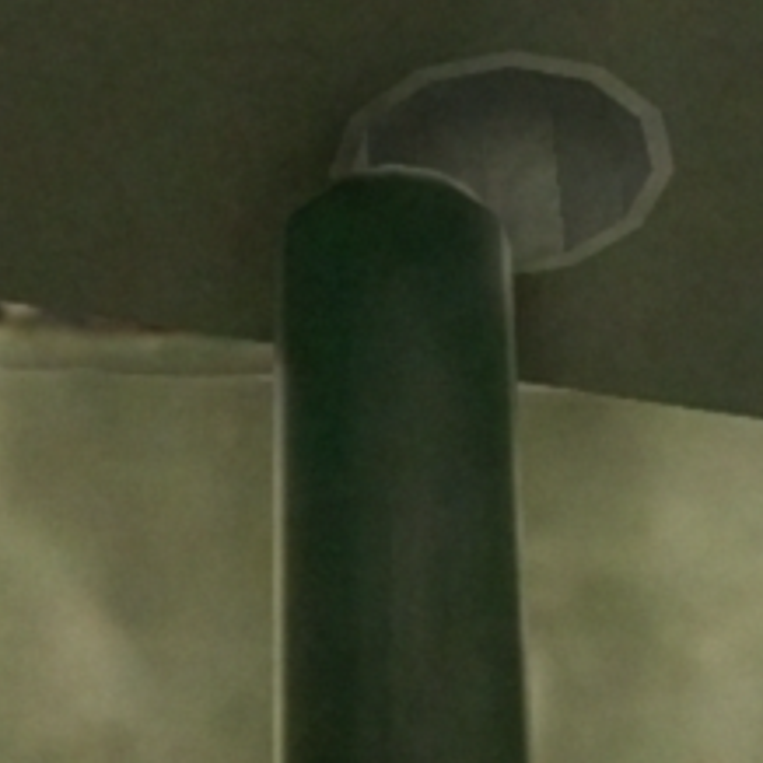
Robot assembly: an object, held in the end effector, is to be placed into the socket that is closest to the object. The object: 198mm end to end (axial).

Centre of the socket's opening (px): (500, 171)
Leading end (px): (390, 199)
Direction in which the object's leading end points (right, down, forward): [0.02, -0.84, 0.54]
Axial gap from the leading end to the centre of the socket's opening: 2 mm
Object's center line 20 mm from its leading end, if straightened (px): (396, 462)
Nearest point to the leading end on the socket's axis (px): (502, 193)
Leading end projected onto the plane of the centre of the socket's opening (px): (390, 178)
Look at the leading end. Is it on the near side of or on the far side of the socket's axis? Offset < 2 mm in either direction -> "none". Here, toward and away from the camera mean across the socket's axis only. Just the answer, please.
none
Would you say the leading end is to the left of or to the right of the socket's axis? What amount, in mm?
Left, 7 mm
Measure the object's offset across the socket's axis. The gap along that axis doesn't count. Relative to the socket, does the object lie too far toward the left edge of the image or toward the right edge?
It lies too far toward the left edge.
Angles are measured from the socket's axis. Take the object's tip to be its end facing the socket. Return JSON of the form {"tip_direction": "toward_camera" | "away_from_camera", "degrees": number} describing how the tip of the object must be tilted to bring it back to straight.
{"tip_direction": "away_from_camera", "degrees": 8}
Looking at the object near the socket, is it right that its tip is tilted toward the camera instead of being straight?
Yes
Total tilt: 8 degrees
